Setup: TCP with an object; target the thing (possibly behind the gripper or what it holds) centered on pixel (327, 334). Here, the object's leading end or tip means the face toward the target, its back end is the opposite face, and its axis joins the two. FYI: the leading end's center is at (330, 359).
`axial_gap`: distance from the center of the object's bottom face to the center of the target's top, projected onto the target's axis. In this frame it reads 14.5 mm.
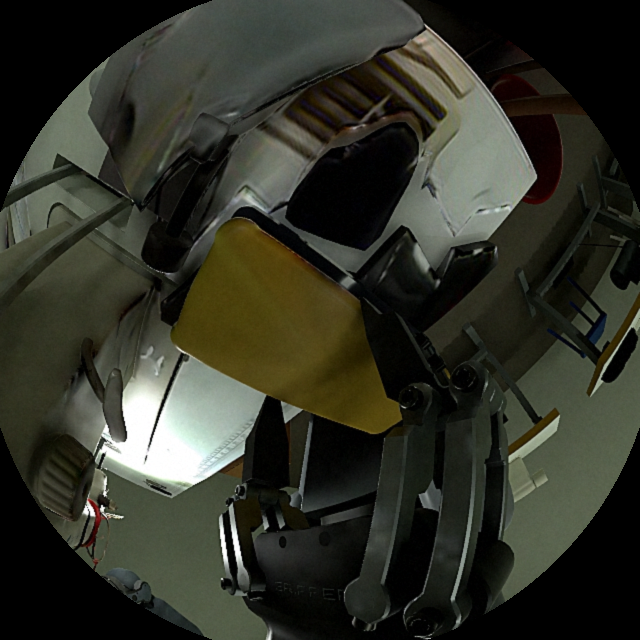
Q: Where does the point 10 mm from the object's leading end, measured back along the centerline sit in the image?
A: (332, 372)
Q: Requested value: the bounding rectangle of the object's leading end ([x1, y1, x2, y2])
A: [170, 207, 450, 426]
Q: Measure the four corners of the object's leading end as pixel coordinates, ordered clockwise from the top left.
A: (233, 207), (450, 372), (374, 426), (170, 332)
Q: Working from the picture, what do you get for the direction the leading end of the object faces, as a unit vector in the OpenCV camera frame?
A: [-0.07, -0.55, 0.83]
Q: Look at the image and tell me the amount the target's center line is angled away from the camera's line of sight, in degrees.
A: 37.7
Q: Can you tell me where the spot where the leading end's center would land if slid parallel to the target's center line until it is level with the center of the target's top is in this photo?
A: (327, 343)
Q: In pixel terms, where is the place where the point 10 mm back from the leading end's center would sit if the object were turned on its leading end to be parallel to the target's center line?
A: (332, 372)
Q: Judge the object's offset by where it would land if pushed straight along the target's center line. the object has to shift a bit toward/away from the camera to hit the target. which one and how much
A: toward, 6.9 mm
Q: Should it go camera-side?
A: Yes.
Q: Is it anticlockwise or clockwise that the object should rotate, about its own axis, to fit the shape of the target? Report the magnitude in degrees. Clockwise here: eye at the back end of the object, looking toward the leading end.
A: 0.2° anticlockwise
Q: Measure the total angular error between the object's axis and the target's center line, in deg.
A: 0.6
